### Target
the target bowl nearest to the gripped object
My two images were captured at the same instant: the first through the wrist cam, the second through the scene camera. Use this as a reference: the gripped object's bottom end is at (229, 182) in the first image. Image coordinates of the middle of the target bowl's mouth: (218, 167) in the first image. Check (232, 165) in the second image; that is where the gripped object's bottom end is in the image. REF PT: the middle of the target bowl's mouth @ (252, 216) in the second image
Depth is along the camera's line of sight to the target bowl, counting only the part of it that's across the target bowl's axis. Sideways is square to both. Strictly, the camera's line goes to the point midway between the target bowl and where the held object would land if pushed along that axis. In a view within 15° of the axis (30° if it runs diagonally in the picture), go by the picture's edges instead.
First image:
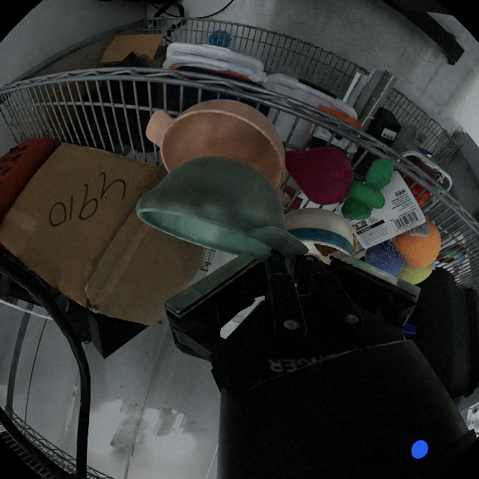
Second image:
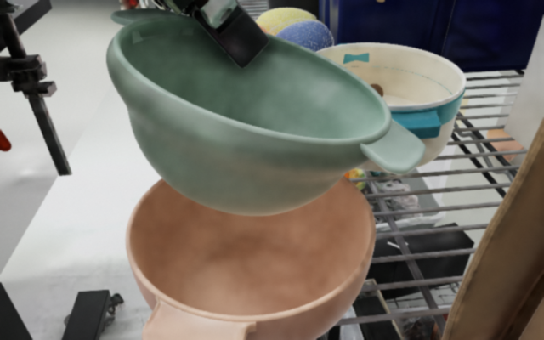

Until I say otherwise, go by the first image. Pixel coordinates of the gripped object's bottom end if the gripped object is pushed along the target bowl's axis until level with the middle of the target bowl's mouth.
(235, 166)
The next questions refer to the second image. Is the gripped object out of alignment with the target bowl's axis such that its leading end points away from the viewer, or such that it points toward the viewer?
Toward
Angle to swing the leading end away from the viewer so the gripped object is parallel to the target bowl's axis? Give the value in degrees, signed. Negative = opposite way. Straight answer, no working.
2
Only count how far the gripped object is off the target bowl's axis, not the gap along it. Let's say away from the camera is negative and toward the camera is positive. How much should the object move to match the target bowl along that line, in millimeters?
+15 mm
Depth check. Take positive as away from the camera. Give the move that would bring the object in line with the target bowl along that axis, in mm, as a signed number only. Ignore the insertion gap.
-15
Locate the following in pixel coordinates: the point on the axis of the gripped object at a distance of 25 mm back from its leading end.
(245, 120)
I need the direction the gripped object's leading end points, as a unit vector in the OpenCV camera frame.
[-0.29, 0.82, 0.50]
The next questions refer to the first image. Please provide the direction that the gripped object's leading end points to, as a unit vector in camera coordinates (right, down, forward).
[0.27, -0.95, 0.18]
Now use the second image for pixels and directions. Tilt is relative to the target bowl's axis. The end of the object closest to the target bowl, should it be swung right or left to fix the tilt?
It should be swung right.
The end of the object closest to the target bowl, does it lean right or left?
It leans left.
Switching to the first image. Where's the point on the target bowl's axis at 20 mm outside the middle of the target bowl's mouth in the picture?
(210, 182)
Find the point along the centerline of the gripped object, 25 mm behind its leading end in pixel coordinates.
(220, 209)
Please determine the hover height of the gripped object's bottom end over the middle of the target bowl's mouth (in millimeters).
20
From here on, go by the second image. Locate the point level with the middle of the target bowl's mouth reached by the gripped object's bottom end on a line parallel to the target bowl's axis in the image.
(234, 197)
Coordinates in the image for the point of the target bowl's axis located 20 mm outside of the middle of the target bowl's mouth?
(250, 183)
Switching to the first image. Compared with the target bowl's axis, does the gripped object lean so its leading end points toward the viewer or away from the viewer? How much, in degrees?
17° toward
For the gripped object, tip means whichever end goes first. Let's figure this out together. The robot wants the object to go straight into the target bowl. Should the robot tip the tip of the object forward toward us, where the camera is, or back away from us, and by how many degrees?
Back away from us, 17 degrees.
